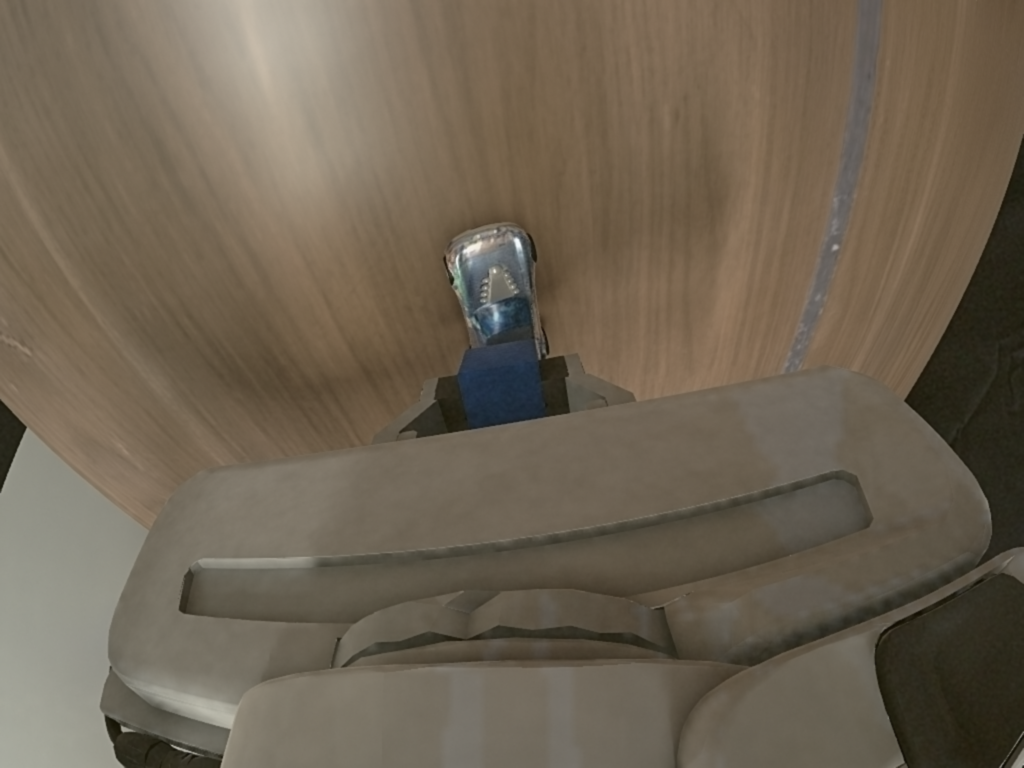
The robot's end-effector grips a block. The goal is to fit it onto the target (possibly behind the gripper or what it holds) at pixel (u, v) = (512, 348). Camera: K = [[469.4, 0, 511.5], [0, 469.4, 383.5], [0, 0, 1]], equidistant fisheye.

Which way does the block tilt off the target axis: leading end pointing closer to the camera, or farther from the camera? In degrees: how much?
Farther, 27°
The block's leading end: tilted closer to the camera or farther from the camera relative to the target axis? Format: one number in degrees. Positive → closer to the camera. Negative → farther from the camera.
-27
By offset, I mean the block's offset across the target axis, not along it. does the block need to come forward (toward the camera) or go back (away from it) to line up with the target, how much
back, 6 mm
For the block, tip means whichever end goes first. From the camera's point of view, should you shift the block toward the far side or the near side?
The far side
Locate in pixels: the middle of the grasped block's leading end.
[505, 376]
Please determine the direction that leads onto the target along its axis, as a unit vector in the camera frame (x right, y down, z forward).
[-0.26, -0.69, 0.67]
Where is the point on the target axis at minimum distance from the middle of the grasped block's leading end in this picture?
[525, 379]
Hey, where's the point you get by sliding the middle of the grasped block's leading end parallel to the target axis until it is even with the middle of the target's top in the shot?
[493, 344]
